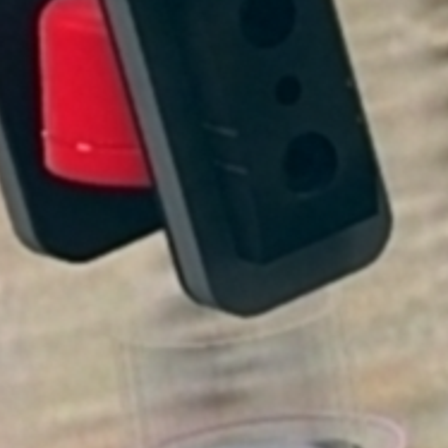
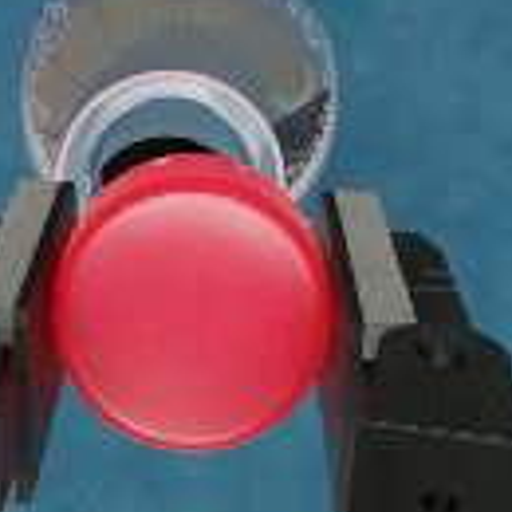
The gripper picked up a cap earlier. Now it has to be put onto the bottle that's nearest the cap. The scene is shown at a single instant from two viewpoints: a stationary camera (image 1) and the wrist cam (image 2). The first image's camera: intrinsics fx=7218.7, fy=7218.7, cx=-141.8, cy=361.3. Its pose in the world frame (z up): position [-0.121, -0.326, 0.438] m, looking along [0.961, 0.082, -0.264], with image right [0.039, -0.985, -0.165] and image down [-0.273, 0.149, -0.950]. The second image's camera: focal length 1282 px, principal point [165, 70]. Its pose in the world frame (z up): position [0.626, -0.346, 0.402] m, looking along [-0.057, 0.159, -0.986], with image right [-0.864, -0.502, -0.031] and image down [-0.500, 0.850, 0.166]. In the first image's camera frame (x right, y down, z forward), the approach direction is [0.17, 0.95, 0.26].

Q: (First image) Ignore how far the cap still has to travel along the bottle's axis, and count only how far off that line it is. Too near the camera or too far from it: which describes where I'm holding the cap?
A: Too near the camera.
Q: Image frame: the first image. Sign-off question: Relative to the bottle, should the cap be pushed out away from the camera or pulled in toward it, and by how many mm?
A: Out away from the camera, 4 mm
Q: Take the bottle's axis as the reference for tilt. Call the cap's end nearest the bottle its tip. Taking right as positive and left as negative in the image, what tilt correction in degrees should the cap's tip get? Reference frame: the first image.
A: 5°
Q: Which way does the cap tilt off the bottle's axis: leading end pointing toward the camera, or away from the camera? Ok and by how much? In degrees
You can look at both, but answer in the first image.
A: Toward, 3°
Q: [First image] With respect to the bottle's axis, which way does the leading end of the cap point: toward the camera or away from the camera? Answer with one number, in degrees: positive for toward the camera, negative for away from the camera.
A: 3
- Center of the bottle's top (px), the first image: [227, 310]
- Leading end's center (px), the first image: [194, 155]
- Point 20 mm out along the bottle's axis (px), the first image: [197, 126]
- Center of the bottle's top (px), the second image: [167, 215]
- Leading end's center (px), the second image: [192, 282]
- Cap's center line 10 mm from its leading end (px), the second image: [192, 302]
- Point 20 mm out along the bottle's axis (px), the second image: [162, 263]
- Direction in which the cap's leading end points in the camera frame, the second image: [0.03, -0.06, 1.00]
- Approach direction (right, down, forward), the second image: [0.03, -0.17, 0.99]
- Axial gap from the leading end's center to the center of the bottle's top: 18 mm
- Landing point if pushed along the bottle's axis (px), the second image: [194, 236]
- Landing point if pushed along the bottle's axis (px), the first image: [221, 323]
